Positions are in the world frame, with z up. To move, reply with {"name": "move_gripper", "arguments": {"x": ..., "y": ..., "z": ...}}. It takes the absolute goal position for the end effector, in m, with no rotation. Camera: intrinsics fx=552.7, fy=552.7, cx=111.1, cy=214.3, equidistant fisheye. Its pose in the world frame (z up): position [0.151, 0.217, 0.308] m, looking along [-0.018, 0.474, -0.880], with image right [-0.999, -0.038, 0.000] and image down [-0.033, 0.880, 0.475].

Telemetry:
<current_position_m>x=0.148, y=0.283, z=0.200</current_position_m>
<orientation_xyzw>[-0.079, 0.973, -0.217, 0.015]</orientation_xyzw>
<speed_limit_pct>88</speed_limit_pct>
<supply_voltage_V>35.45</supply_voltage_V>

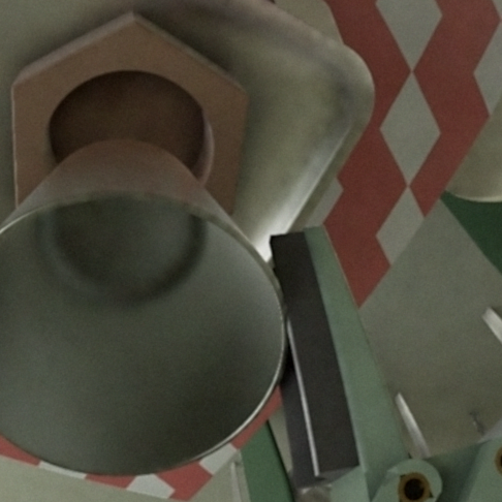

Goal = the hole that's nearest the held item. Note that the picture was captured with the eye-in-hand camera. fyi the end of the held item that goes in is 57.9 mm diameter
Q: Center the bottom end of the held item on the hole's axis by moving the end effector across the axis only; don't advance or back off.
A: {"name": "move_gripper", "arguments": {"x": 0.146, "y": 0.270, "z": 0.200}}
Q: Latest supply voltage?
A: 35.45 V
